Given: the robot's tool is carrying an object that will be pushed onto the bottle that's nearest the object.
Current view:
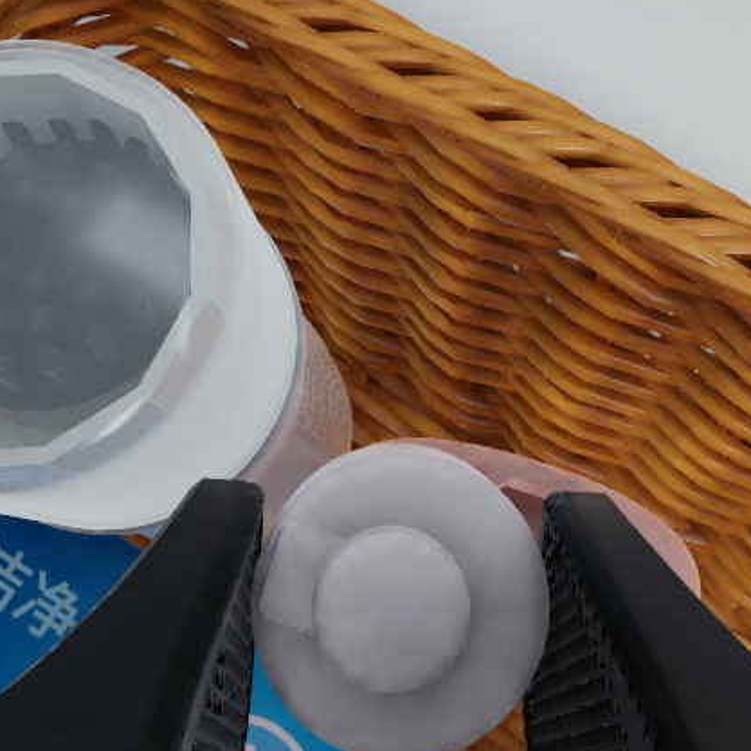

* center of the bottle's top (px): (521, 562)
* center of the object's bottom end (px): (396, 578)
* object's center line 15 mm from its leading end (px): (401, 608)
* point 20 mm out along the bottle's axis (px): (538, 560)
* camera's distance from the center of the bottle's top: 14.0 cm
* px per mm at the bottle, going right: 9.5
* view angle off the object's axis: 9°
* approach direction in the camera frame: [0.02, 0.30, 0.95]
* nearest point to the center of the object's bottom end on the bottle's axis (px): (532, 560)
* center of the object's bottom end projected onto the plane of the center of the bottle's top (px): (399, 577)
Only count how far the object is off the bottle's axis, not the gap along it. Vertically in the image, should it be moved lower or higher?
Higher
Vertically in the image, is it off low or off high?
Low
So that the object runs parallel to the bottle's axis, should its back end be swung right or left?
left
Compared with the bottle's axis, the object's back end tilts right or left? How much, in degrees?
right, 3°
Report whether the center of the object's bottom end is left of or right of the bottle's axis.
left
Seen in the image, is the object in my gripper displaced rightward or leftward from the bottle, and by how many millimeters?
Leftward, 13 mm
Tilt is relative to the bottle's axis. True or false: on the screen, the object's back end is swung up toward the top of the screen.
False
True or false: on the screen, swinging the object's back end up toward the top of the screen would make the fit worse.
False
